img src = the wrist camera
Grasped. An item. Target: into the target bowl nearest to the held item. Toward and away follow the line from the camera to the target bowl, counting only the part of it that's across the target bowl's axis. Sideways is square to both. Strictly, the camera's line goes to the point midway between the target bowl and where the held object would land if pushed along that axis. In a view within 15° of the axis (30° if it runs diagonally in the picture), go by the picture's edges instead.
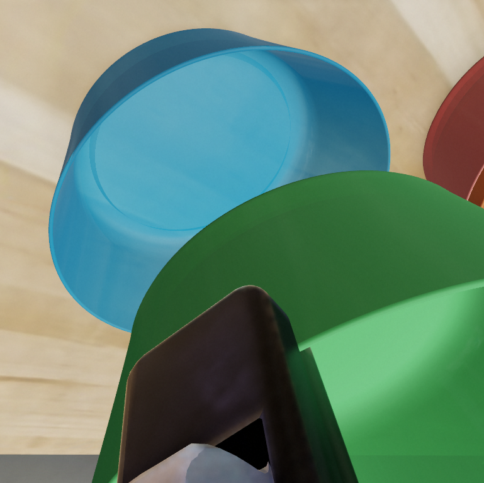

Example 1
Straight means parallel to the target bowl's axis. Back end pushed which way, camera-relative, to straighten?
Away from the camera.
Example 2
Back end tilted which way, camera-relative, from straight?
Toward the camera.
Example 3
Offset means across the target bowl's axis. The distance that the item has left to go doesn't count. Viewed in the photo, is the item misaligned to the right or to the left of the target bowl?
Right
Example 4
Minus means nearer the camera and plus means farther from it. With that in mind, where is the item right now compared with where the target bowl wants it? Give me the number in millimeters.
-3 mm
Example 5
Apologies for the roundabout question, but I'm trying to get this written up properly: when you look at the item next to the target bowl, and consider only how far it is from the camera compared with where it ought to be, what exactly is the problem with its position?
It's too close to the camera
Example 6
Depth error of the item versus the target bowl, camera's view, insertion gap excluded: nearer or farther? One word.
nearer
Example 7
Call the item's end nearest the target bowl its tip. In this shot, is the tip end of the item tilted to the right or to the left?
It's tilted to the right.
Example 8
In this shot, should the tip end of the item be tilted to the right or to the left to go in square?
It should be tilted to the left.
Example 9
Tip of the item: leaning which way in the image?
Right
